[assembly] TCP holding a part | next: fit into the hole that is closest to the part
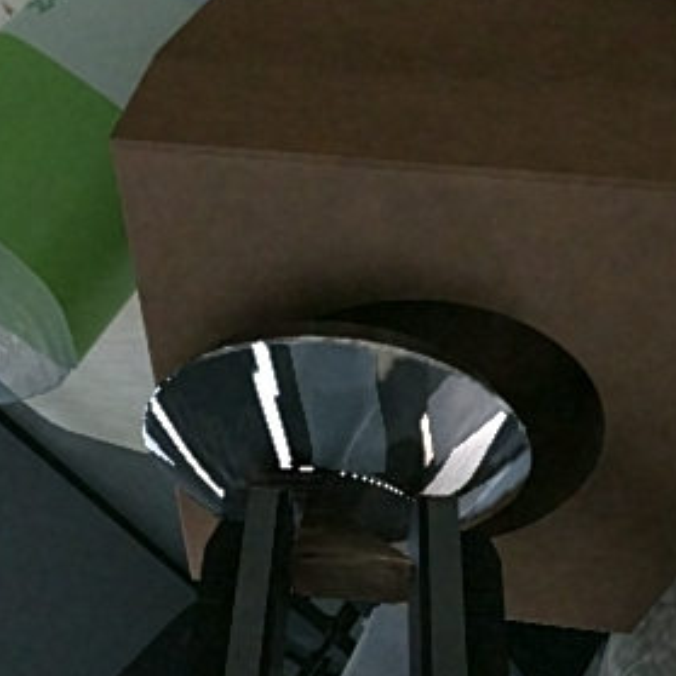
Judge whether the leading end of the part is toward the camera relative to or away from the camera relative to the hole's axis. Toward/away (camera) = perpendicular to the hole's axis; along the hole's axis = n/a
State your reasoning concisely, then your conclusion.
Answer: Leading end at (335, 433), hole at (409, 446)
Gap along the axis ≈ 6.1 mm
Pushed straight in, it lands at (338, 412)
Its miss has a component of 27.6 px toward the camera
Scale that way ≈ 3.03 px/mm
Offset = 27.6 / 3.03 = 9.1 mm
=> Toward
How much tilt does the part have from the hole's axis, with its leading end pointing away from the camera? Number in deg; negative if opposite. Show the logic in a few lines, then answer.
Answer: Leading end at (335, 433)
30 mm back along its center line: (319, 562)
If it were straight, that would be at (319, 551)
The difference has a component of 12.9 px away from the camera
At about 2.78 px/mm, that's 12.9 / 2.78 = 4.6 mm
Its rear end leans asin(4.6 / 30) = 9° that way, so its leading end points toward the camera
=> -9
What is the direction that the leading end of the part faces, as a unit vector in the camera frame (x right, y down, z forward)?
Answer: [0.13, -0.87, 0.47]
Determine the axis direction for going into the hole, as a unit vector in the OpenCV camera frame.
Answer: [0.14, -0.79, 0.60]
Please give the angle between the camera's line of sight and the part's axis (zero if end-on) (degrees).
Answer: 57 degrees
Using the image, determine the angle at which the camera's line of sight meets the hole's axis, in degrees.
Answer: 49 degrees
